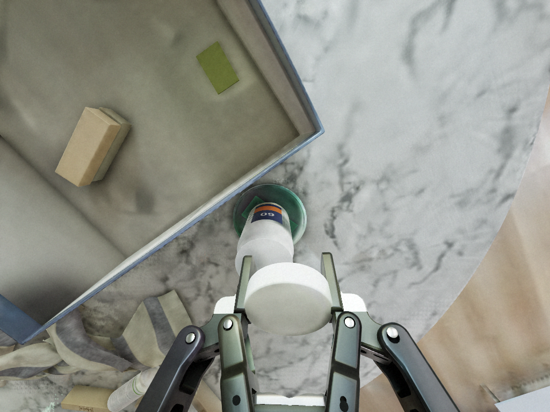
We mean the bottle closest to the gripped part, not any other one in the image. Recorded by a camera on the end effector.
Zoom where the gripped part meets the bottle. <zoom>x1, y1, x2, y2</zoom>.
<zoom>190, 190, 360, 360</zoom>
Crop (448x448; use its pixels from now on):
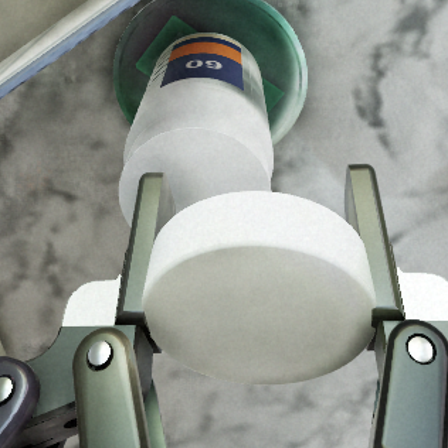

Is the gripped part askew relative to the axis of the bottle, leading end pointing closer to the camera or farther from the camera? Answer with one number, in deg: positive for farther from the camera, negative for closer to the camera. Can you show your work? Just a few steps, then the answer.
If it were straight, the gripped part would be seen about 40° from end-on
It's seen about 53° from end-on
Its rear end leans 53 - 40 = 13° farther from the camera, so its leading end points closer to the camera
So: -13

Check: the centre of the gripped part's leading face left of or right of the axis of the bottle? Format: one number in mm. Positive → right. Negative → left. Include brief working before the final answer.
Leading end at (258, 268), bottle at (194, 196)
Gap along the axis ≈ 30.5 mm
Pushed straight on, it lands at (252, 194)
Its miss has a component of 57.9 px right
Scale that way ≈ 3.52 px/mm
Offset = 57.9 / 3.52 = 16.4 mm
So: 16.4

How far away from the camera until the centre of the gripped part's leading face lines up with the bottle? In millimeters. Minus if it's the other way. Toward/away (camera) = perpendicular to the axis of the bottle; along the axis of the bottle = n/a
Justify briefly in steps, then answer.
Leading end at (258, 268), bottle at (194, 196)
Gap along the axis ≈ 30.5 mm
Pushed straight on, it lands at (252, 194)
Its miss has a component of 2.9 px closer to the camera
Scale that way ≈ 3.07 px/mm
Offset = 2.9 / 3.07 = 0.9 mm
So: 0.9

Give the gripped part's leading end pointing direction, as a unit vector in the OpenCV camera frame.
[0.06, -0.50, 0.86]

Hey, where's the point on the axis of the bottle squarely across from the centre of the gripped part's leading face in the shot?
(186, 270)

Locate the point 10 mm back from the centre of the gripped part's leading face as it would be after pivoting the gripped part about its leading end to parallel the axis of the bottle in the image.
(260, 300)
